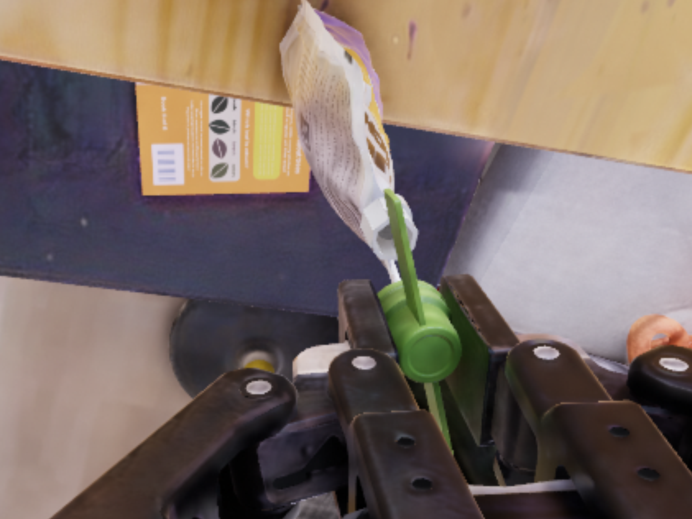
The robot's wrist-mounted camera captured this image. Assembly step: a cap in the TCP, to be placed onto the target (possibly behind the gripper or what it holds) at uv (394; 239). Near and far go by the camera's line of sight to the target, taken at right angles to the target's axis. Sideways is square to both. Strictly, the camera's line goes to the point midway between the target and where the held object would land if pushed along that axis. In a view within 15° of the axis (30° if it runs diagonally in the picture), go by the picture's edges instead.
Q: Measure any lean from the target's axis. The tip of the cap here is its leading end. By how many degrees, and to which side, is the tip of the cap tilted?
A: 5° to the left
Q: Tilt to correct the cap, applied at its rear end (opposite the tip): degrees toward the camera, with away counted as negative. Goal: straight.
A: -8°
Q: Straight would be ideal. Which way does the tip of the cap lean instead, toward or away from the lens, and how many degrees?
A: Away from the lens, 8°
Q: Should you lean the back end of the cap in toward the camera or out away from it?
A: away
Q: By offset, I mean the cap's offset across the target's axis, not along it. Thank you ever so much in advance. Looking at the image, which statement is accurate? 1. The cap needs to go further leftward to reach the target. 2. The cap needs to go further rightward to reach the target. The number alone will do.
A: 2
